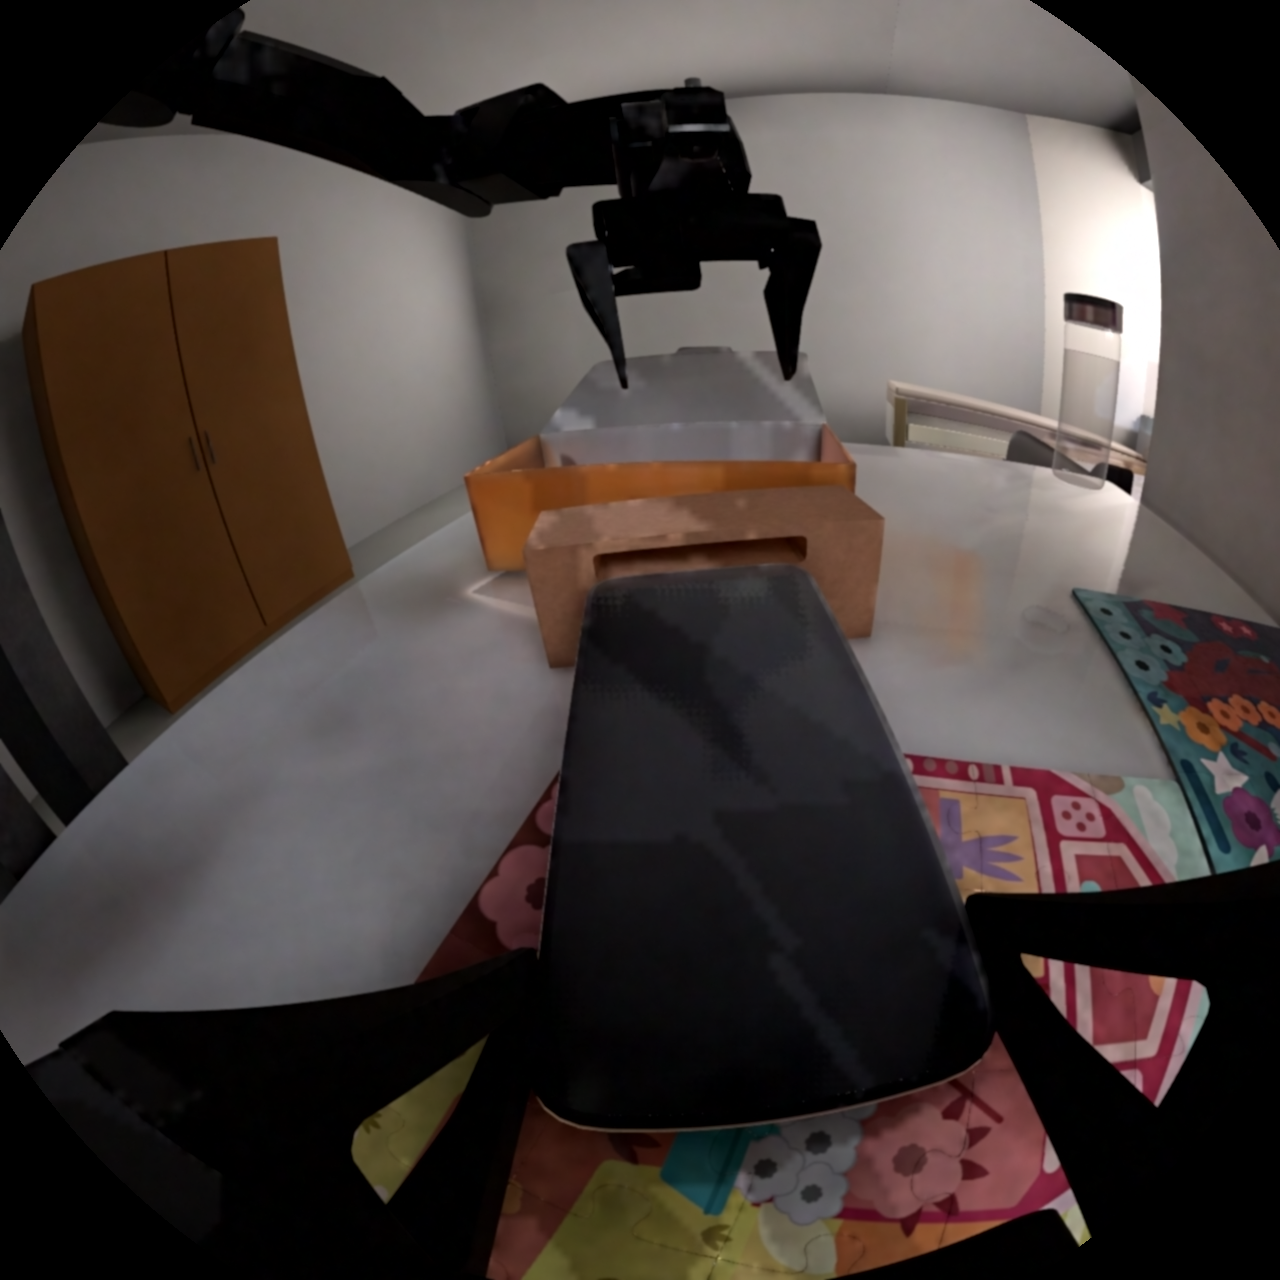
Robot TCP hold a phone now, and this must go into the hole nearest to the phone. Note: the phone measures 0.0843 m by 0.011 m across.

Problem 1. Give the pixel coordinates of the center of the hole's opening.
[702, 557]
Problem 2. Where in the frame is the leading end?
[698, 579]
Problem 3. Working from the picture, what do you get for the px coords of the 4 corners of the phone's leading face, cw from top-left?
[604, 576], [788, 560], [787, 583], [607, 598]
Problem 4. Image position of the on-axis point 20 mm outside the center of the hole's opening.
[709, 579]
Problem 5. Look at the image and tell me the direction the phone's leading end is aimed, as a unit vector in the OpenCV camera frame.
[0.00, -0.59, 0.81]
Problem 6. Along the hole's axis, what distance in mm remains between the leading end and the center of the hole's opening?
6.1 mm
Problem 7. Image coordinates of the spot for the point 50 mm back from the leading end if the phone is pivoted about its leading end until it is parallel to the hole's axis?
[716, 651]
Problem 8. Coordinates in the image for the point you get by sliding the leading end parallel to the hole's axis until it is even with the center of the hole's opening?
[696, 572]
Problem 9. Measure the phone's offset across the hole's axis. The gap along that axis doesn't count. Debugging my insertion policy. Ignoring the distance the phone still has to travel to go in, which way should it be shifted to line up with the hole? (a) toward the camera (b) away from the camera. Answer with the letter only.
a
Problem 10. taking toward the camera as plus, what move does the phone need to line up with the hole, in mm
+5.8 mm
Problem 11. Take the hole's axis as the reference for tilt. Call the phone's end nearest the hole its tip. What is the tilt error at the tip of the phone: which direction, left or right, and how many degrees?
Right, 1.6°
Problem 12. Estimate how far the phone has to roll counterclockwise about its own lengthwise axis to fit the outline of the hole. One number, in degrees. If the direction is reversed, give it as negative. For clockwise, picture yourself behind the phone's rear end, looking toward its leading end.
0.1
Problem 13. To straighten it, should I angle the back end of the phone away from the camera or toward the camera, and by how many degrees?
Toward the camera, 3.4 degrees
